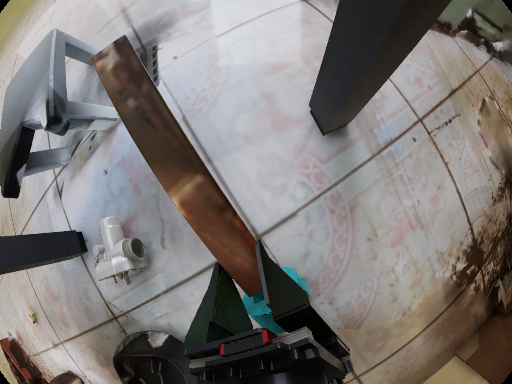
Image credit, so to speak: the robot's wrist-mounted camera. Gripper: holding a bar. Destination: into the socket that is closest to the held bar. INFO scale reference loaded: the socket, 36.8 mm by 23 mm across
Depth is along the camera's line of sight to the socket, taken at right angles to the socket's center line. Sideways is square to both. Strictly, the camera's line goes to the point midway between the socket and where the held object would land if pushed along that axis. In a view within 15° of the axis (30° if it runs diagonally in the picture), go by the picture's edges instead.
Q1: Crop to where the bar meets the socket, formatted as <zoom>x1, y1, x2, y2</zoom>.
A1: <zoom>130, 160, 320, 350</zoom>
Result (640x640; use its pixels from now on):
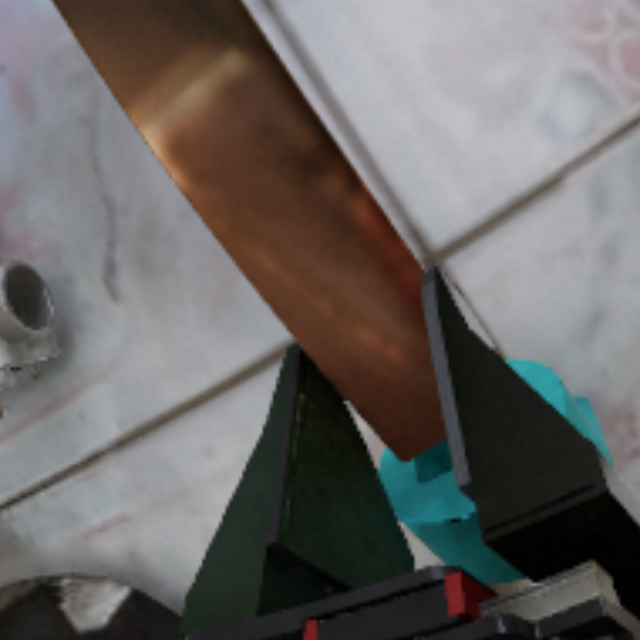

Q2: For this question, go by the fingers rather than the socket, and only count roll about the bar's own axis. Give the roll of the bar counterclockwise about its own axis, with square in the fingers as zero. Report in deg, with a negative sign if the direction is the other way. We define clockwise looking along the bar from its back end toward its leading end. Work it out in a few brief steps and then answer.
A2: Across its leading end, its midline runs from [393, 443] to [500, 373]
Square in the fingers, that would run from [392, 433] to [503, 382]
So it's rolled about 15° counterclockwise
=> 15

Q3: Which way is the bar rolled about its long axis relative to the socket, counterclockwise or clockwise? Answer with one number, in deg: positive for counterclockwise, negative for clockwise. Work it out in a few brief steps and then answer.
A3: Across its leading end, its midline runs from [393, 443] to [500, 373]
Matched to the socket, that would run from [392, 437] to [502, 379]
So it's rolled about 10° counterclockwise
=> 10

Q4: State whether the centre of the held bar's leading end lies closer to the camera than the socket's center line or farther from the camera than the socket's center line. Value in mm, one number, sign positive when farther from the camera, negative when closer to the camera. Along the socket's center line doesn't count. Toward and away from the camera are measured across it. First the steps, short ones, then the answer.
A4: Leading end at [446, 409], socket at [466, 435]
Gap along the axis ≈ 17.0 mm
Pushed straight in, it lands at [476, 446]
Its miss has a component of 14.5 px closer to the camera
Scale that way ≈ 2.02 px/mm
Offset = 14.5 / 2.02 = 7.2 mm
=> -7.2
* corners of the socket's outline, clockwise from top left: [412, 438], [513, 384], [528, 430], [417, 487]
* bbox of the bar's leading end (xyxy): [386, 355, 513, 466]
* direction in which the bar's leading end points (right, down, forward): [0.52, 0.82, 0.25]
